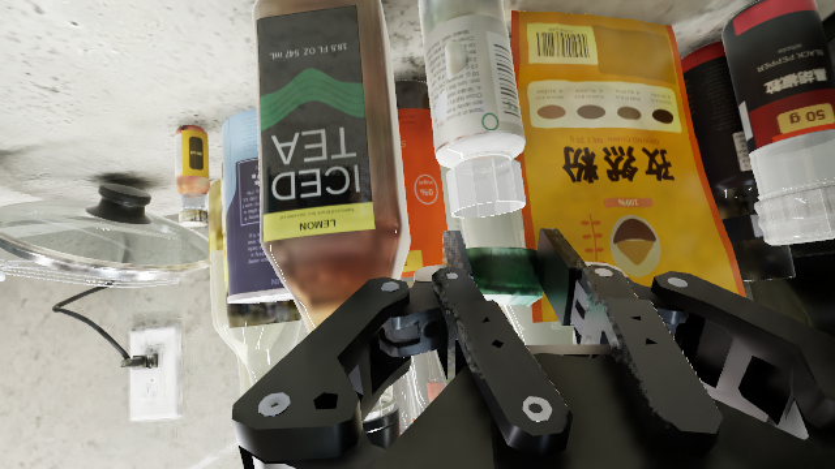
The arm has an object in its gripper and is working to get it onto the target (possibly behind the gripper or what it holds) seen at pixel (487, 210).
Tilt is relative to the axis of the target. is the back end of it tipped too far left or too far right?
left
